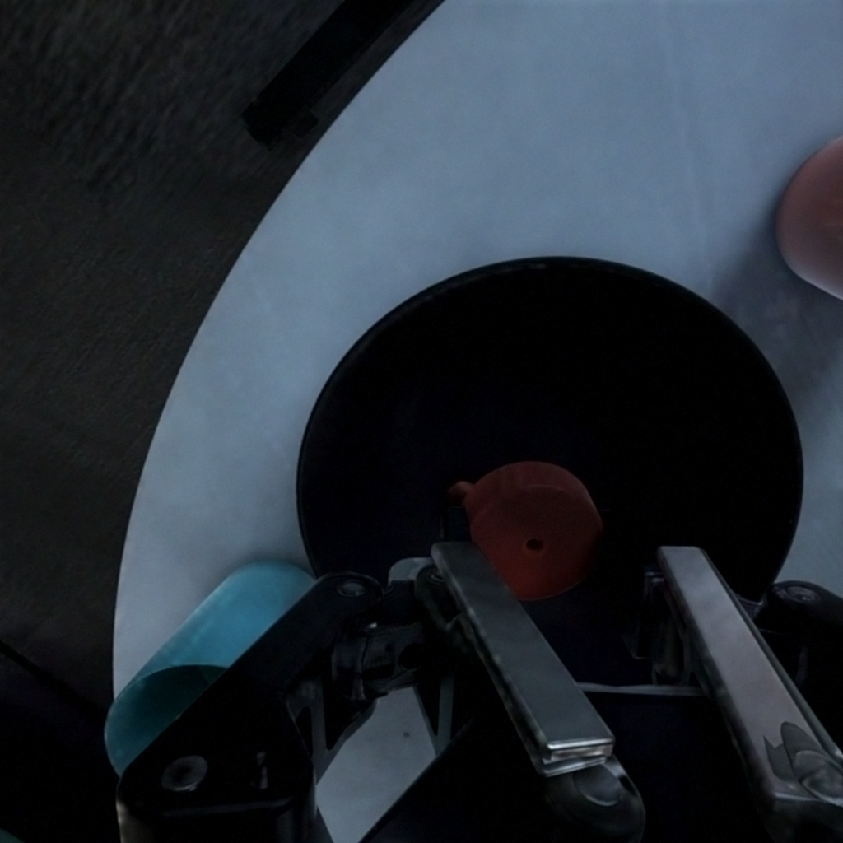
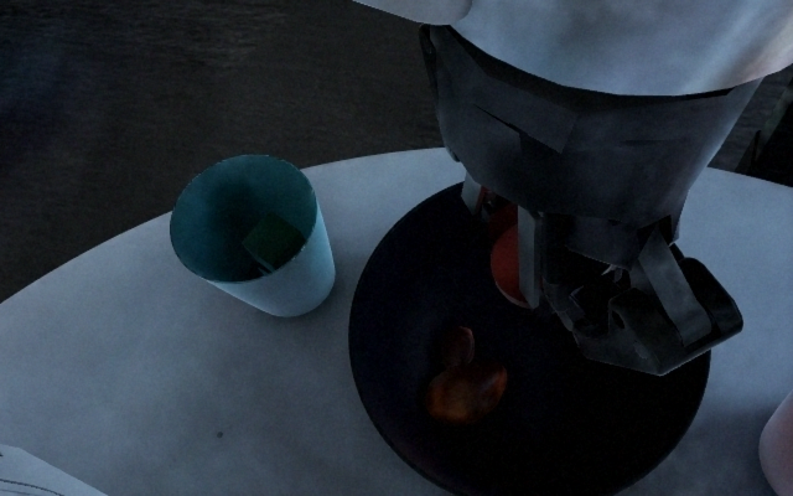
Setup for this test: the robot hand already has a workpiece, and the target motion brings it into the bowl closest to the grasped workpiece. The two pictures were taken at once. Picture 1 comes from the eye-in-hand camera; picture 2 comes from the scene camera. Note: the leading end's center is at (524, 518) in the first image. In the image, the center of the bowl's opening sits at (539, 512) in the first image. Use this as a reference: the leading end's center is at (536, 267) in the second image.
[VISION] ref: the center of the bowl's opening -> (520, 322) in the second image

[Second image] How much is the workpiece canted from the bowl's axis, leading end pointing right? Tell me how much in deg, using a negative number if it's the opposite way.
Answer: 3
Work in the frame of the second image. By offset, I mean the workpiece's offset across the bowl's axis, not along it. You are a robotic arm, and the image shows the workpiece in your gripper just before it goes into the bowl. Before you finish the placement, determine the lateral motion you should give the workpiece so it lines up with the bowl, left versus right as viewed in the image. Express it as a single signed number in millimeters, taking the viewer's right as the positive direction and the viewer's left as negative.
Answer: -6 mm
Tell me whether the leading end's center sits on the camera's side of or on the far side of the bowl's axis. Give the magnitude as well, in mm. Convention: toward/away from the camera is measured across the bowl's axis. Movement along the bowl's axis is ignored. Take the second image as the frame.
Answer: 16 mm to the far side
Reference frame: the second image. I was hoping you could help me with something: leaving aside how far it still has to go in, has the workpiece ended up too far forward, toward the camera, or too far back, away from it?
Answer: back
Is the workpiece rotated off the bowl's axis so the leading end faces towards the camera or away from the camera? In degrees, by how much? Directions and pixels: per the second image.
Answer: 7 degrees away
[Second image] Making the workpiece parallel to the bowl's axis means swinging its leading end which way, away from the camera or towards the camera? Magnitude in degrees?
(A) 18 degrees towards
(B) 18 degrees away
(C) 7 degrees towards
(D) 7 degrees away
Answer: C
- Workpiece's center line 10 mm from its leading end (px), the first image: (531, 539)
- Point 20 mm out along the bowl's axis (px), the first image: (547, 543)
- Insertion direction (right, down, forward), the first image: [0.06, -0.33, 0.94]
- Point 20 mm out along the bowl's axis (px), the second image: (520, 308)
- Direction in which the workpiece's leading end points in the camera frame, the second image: [0.23, 0.30, 0.93]
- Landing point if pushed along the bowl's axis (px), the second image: (534, 292)
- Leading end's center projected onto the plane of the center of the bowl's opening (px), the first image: (514, 473)
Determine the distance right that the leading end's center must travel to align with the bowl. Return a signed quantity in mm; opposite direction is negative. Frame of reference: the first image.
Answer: 5
